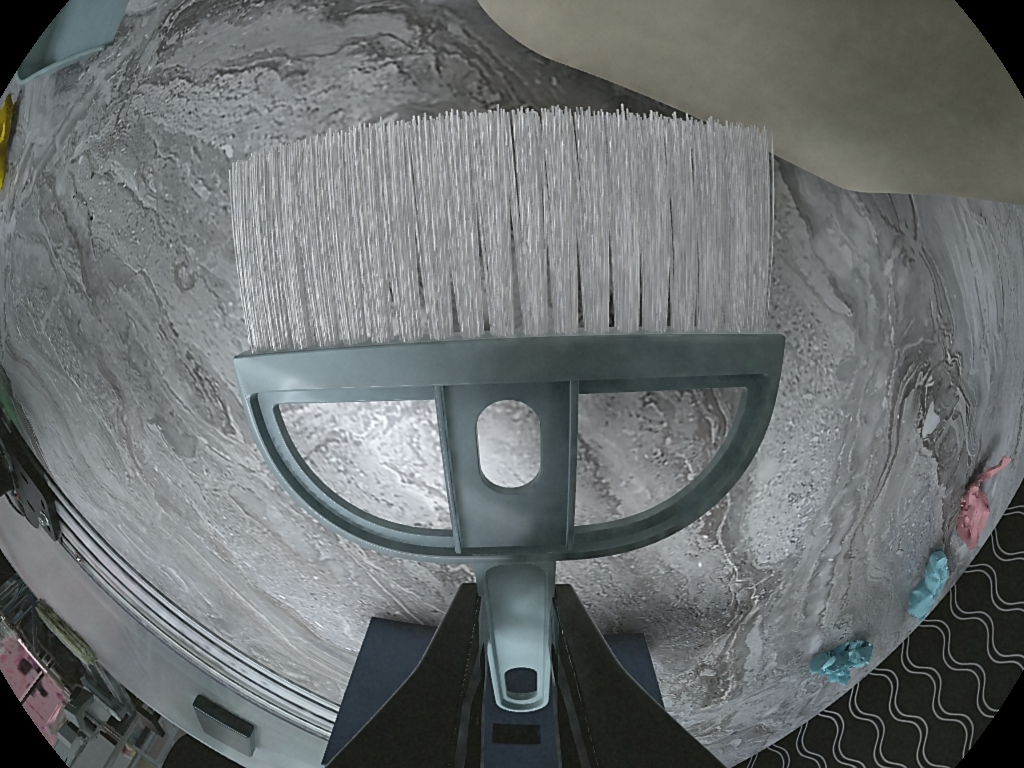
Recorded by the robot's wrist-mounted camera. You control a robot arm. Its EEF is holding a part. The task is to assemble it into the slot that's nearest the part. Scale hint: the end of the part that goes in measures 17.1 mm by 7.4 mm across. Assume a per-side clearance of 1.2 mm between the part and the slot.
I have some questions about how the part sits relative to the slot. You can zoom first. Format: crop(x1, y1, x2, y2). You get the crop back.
crop(440, 538, 670, 768)
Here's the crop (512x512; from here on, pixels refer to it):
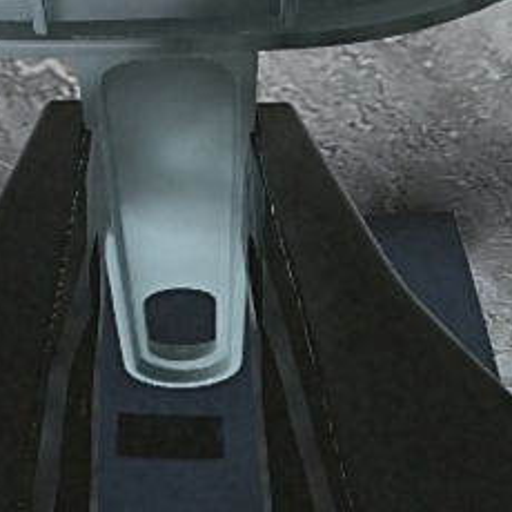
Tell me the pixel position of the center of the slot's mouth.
[170, 436]
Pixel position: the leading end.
[185, 368]
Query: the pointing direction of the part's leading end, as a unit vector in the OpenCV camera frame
[0.05, 0.94, 0.33]
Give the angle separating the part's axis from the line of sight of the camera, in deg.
25 degrees
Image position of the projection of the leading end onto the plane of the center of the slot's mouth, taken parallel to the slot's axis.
[167, 444]
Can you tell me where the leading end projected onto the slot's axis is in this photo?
[188, 359]
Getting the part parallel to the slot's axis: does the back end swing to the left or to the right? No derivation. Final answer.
right
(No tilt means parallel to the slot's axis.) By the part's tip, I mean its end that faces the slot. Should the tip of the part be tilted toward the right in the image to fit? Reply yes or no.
no
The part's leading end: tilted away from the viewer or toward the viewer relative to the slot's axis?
away
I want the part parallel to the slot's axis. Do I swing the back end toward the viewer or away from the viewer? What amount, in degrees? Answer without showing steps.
away, 3 degrees
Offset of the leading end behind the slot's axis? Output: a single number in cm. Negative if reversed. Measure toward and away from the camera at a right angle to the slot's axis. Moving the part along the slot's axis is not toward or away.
-0.19
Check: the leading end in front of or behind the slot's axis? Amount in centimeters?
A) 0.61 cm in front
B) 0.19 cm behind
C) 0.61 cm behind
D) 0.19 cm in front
D
